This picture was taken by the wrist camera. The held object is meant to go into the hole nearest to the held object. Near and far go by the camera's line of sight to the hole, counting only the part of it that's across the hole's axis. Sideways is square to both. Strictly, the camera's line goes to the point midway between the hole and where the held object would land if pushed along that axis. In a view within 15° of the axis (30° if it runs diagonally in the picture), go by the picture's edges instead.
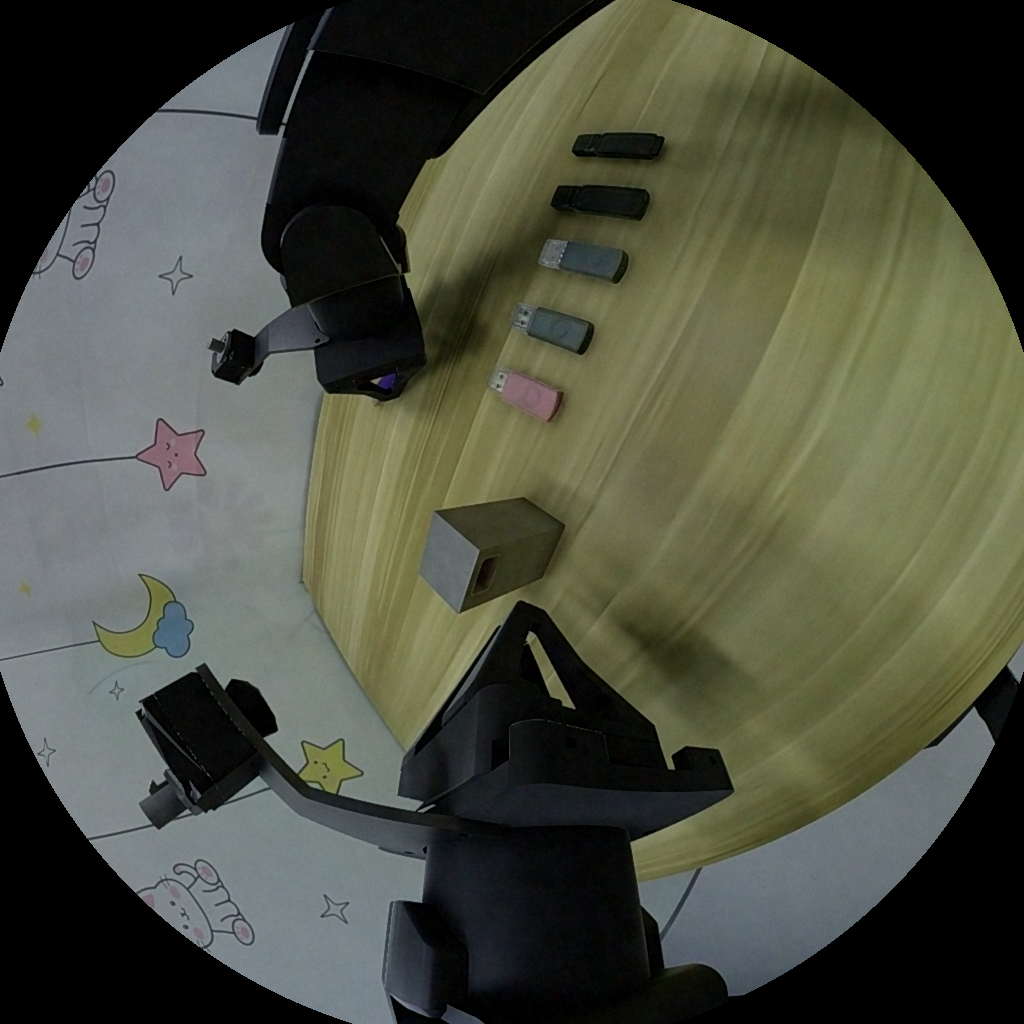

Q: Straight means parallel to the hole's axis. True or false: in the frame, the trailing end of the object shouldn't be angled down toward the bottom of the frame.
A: True
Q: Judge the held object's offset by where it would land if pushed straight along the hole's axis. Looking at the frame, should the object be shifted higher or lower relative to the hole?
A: Higher
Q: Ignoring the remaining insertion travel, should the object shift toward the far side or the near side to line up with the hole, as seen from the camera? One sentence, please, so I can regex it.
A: It should shift toward the near side.
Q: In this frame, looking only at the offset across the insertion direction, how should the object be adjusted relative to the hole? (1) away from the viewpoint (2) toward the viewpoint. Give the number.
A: 2
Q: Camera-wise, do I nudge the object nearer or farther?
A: nearer
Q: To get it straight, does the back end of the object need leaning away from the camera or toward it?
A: Toward the camera
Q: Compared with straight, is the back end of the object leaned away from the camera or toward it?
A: Away from the camera
